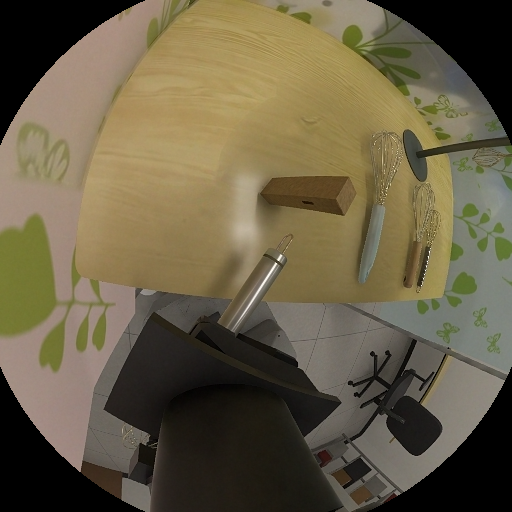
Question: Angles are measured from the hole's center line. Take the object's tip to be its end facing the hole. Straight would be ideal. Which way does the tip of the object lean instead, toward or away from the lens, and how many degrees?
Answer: Away from the lens, 4°
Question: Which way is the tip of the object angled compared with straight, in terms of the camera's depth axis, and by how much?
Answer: Away from the camera, 4°
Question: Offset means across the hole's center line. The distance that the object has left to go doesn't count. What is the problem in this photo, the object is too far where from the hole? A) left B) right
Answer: B
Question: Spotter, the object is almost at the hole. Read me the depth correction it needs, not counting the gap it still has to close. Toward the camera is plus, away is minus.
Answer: +6.5 mm
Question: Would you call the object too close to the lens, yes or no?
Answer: No
